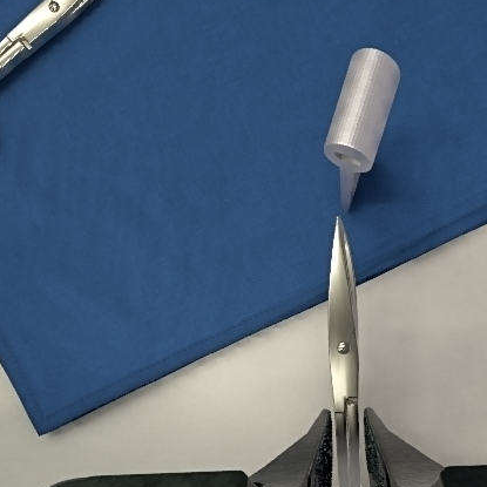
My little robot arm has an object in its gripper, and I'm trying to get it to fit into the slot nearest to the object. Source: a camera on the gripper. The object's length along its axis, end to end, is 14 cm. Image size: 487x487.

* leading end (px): (338, 216)
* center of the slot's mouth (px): (347, 158)
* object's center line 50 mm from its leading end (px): (344, 354)
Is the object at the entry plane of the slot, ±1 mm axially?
no
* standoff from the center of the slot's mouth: 19 mm
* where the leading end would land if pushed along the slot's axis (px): (355, 161)
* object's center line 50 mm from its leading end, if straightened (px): (295, 351)
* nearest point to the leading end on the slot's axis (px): (330, 213)
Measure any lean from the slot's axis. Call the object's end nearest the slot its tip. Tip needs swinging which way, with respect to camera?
Away from the camera.
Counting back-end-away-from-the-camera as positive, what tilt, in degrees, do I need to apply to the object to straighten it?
-11 degrees
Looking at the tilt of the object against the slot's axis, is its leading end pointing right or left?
left
